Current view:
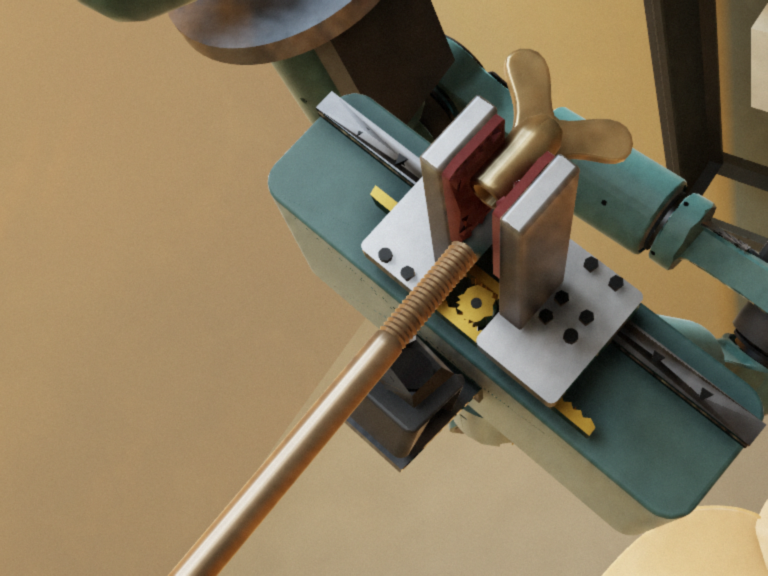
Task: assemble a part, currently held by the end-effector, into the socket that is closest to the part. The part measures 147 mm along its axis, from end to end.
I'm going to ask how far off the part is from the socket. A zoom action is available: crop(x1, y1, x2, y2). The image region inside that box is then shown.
crop(370, 150, 620, 400)
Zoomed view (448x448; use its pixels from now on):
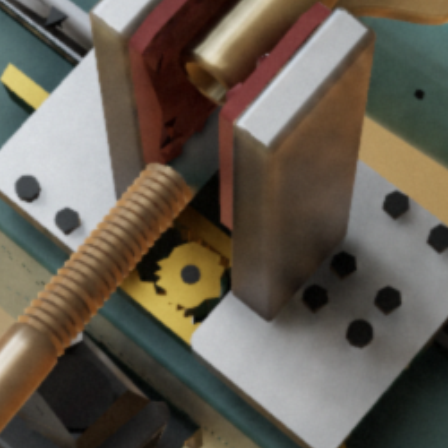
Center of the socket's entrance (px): (207, 83)
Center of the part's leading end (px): (172, 178)
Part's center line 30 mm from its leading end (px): (11, 370)
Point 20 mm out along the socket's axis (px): (92, 211)
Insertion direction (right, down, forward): [0.66, -0.73, 0.15]
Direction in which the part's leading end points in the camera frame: [0.61, -0.70, 0.36]
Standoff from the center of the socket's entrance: 10 mm
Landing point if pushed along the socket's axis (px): (231, 113)
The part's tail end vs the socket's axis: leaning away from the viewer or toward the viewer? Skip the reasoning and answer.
Toward
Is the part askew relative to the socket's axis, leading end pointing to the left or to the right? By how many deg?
Left, 2 deg
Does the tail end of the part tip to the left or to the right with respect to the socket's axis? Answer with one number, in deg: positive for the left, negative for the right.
-2
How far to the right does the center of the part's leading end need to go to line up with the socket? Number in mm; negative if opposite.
-4
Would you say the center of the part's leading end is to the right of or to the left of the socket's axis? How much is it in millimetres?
Right, 4 mm
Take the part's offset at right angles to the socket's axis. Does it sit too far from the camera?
Yes.
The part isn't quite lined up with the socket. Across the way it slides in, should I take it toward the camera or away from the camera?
toward
